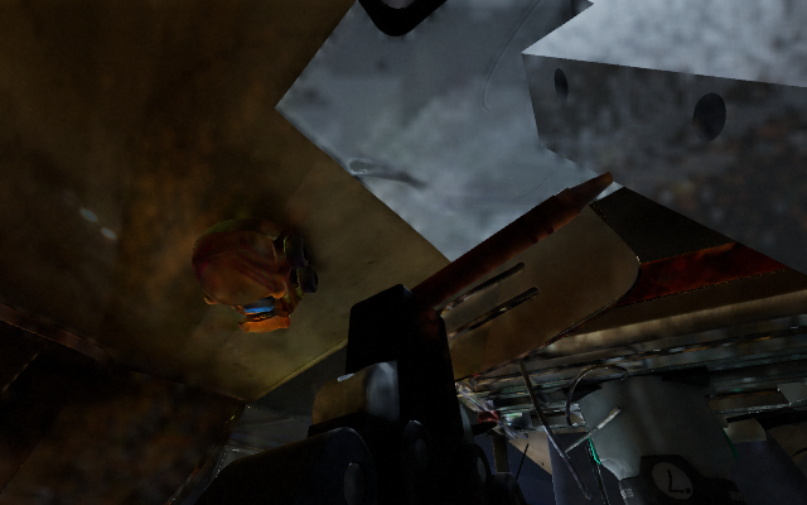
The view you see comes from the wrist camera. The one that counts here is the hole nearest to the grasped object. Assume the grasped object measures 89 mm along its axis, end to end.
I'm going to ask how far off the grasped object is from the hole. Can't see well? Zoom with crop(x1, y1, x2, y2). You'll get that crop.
crop(440, 50, 770, 380)
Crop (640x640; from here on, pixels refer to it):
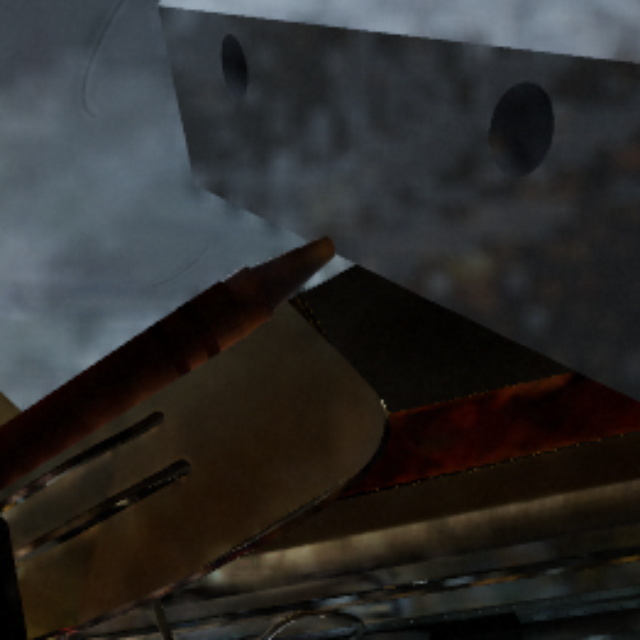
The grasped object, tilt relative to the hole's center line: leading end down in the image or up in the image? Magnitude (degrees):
Up, 2°
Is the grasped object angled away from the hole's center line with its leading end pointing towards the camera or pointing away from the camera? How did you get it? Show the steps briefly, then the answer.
If it were straight, the grasped object would be seen about 60° from end-on
It's seen about 71° from end-on
Its rear end leans 71 - 60 = 11° away from the camera, so its leading end points towards the camera
Final answer: Towards
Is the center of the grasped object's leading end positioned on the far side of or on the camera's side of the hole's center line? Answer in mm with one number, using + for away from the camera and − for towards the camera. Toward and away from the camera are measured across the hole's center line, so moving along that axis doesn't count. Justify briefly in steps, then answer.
Leading end at (331, 245), hole at (519, 131)
Gap along the axis ≈ 28.6 mm
Pushed straight in, it lands at (521, 129)
Its miss has a component of 2.7 px towards the camera
Scale that way ≈ 7.2 px/mm
Offset = 2.7 / 7.2 = 0.4 mm
Final answer: -0.4
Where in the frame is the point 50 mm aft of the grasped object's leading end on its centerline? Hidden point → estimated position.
(32, 438)
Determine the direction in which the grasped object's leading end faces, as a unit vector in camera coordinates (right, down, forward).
[0.79, -0.56, -0.26]
